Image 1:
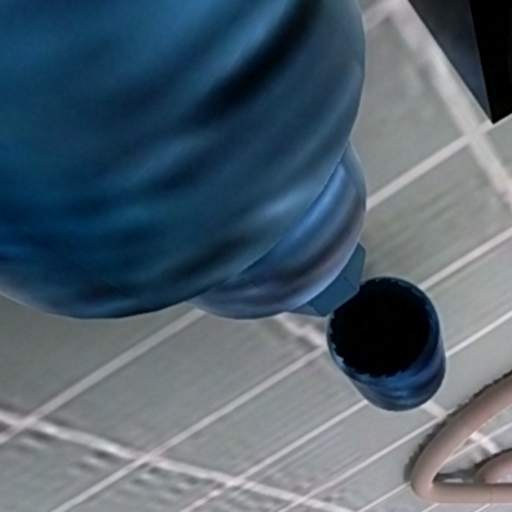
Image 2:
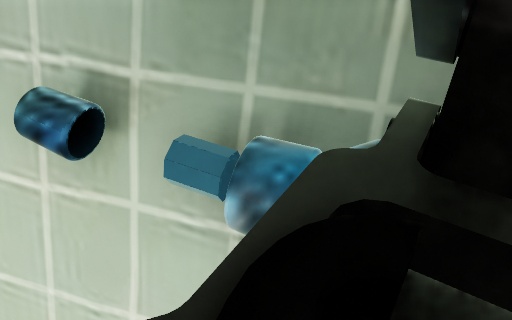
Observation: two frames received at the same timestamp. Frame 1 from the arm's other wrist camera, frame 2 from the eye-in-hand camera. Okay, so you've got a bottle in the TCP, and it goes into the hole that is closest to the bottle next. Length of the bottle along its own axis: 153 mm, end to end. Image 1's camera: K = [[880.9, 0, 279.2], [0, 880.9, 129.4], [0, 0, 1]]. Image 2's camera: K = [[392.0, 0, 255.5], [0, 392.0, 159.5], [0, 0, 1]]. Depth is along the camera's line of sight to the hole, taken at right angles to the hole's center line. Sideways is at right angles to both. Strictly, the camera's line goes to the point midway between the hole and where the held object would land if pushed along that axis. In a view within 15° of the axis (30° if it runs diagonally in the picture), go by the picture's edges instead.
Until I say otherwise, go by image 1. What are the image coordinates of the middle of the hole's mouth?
(380, 326)

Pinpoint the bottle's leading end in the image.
(315, 265)

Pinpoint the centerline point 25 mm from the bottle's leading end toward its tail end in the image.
(248, 197)

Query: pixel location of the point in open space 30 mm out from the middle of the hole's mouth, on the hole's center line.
(342, 247)

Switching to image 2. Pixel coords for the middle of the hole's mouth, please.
(86, 133)

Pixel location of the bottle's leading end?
(177, 158)

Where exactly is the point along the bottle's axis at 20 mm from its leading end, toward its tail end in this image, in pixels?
(240, 180)

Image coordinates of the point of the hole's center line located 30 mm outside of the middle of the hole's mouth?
(173, 170)

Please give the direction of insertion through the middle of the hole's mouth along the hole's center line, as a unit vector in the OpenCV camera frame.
[-0.91, -0.37, 0.17]

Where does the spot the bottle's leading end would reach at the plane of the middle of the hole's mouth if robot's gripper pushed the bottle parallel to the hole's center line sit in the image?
(86, 120)

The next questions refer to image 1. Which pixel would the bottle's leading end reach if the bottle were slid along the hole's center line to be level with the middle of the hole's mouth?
(358, 345)

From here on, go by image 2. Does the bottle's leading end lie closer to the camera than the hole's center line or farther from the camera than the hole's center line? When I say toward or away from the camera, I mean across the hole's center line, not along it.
closer

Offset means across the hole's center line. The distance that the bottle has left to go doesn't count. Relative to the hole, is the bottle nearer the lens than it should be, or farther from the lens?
Nearer

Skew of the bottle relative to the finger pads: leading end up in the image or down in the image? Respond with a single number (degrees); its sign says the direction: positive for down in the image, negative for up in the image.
0

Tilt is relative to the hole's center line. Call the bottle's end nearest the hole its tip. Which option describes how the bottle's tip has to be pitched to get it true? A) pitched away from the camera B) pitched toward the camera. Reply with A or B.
B

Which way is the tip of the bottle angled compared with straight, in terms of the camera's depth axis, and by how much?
Away from the camera, 7°

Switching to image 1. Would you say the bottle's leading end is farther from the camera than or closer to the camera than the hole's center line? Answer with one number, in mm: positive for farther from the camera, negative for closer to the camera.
-1.1

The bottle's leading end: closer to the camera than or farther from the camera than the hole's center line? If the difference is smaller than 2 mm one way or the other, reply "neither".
neither
